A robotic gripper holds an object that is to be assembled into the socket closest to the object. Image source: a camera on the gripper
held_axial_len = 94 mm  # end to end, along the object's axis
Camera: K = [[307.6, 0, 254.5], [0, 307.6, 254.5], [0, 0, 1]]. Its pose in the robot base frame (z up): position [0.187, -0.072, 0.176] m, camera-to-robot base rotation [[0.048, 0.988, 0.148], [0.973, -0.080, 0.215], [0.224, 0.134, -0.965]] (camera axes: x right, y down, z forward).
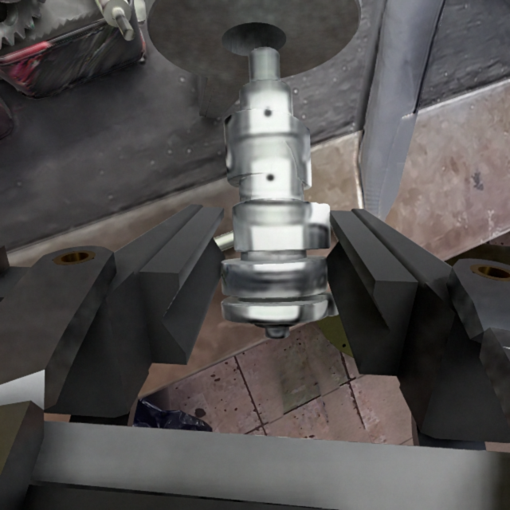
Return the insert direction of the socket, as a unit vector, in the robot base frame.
[-1.00, 0.00, 0.00]

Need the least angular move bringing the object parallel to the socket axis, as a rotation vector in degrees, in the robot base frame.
[0, 4, 1]

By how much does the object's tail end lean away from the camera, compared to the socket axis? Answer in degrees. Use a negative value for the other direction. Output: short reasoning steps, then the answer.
If it were straight, the object would be seen about 66° from end-on
It's seen about 61° from end-on
Its tail end leans 66 - 61 = 5° toward the camera, so its leading end points away from the camera
Answer: -5

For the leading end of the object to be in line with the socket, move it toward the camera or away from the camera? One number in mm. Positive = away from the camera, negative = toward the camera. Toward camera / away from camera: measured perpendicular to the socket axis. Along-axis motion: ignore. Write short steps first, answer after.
Leading end at (263, 54), socket at (254, 41)
Gap along the axis ≈ 1.6 mm
Pushed straight in, it lands at (263, 49)
Its miss has a component of 9.2 px away from the camera
Scale that way ≈ 1.68 px/mm
Offset = 9.2 / 1.68 = 5.5 mm
Answer: -5.5

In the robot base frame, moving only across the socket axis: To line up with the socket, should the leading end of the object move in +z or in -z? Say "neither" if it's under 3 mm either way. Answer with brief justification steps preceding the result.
Move right ≈ -2.9 mm, along [0.00, 0.97, 0.26]
Move away from the camera ≈ -5.5 mm, along [0.00, 0.26, -0.97]
z: -2.9 × 0.26 + -5.5 × -0.97 = 4.6 mm
Answer: +z

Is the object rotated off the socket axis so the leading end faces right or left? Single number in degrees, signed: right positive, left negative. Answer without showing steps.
0

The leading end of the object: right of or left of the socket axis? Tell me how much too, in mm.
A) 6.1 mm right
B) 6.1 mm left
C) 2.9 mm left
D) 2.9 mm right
D
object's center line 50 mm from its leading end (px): (269, 211)
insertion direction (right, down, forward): [-0.05, -0.99, -0.15]
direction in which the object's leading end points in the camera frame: [-0.04, -1.00, -0.07]
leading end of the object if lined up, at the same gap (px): (254, 46)
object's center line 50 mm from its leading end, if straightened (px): (270, 211)
